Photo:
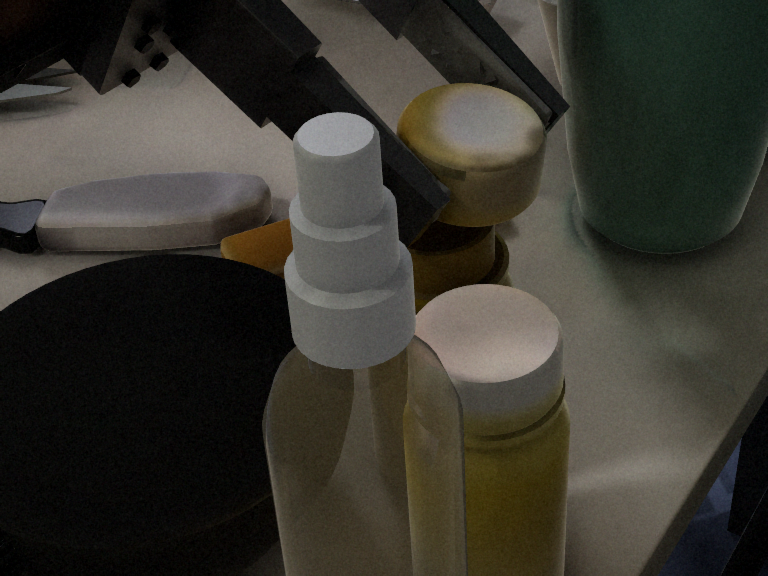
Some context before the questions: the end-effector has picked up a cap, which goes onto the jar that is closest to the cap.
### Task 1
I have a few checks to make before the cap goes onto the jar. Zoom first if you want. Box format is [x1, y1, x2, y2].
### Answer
[340, 50, 660, 370]
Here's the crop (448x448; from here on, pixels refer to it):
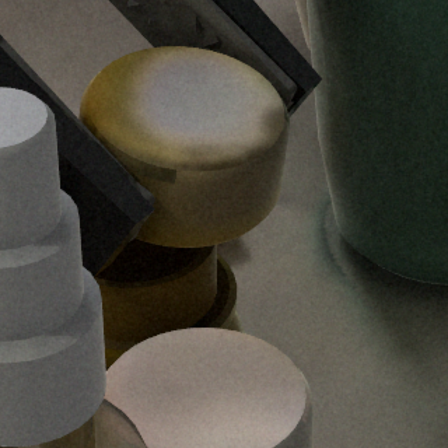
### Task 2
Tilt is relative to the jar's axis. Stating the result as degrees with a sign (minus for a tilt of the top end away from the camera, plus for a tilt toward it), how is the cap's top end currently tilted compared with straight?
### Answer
+5°
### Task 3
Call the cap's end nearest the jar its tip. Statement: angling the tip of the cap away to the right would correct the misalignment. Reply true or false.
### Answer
true
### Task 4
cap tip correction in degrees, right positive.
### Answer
7
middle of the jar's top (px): (132, 235)
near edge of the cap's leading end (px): (178, 251)
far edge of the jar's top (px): (131, 184)
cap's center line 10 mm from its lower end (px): (183, 129)
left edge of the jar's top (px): (48, 238)
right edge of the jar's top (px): (217, 232)
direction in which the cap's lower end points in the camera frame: [-0.06, 0.70, 0.71]
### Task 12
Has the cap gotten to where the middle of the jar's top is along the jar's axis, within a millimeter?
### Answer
no
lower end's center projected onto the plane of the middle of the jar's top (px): (177, 234)
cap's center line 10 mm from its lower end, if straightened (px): (174, 126)
